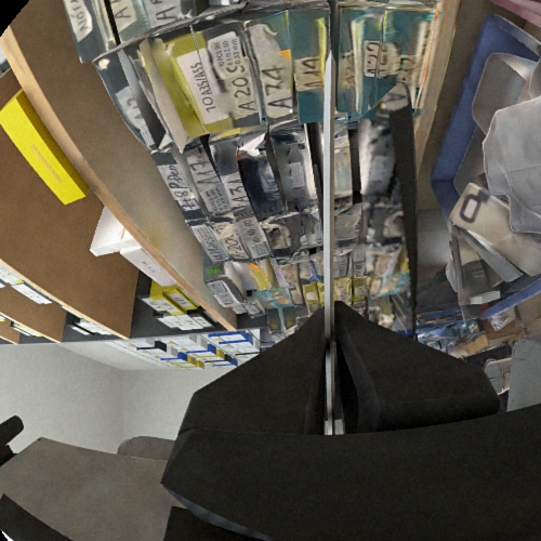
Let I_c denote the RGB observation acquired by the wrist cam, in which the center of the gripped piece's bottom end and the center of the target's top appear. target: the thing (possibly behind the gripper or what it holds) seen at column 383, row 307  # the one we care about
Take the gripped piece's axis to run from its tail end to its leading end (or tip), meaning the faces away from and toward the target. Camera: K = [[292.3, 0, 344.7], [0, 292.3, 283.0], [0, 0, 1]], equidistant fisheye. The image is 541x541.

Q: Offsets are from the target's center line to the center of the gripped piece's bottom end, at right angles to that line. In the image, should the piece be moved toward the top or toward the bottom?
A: Top
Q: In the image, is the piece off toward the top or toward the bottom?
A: Bottom
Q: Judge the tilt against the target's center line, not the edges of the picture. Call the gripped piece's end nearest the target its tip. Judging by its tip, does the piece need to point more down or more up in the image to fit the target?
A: up
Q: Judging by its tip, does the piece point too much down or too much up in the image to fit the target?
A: down
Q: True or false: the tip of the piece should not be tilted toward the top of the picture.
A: False
